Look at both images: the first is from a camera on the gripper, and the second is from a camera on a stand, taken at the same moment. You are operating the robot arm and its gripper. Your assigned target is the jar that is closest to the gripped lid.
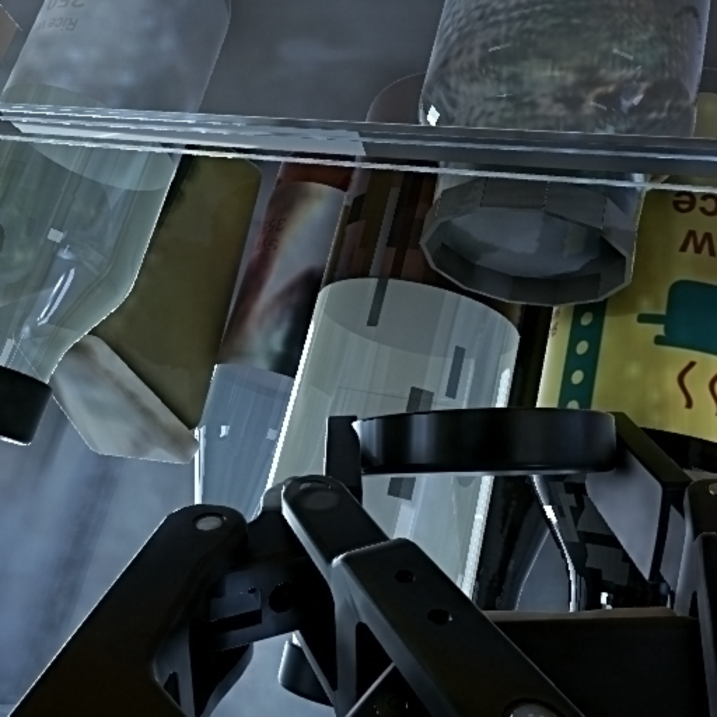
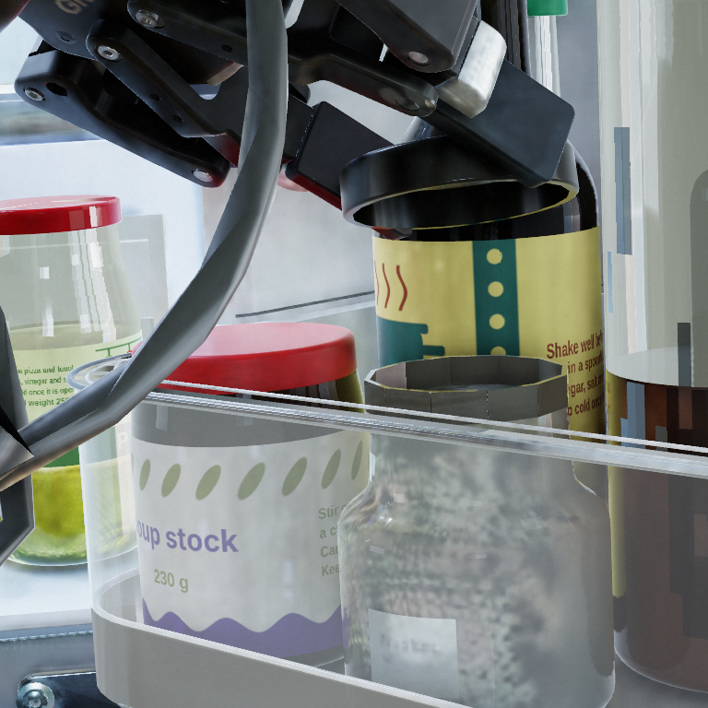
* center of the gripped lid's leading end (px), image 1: (478, 421)
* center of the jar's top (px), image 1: (522, 263)
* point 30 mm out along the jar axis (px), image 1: (499, 376)
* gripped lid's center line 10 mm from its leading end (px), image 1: (480, 465)
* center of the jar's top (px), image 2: (466, 371)
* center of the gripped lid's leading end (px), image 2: (460, 206)
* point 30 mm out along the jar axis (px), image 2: (462, 254)
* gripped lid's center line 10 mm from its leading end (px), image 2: (456, 166)
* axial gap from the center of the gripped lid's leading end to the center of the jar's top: 42.5 mm
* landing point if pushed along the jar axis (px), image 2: (466, 374)
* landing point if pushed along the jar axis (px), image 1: (512, 256)
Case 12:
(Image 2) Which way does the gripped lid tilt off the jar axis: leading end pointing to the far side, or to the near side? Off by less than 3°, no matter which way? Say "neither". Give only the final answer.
near side
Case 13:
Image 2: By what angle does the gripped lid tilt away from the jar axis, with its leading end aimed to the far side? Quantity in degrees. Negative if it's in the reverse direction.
-16
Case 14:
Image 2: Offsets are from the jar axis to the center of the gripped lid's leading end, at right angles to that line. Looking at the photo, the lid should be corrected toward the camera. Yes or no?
No
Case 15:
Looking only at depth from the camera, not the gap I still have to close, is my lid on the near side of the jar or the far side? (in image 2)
It's on the near side.
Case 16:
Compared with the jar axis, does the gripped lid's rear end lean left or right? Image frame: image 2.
left
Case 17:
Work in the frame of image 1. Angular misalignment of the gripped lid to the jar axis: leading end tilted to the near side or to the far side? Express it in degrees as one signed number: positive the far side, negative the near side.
-8
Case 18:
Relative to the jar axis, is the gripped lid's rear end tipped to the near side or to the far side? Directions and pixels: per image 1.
far side
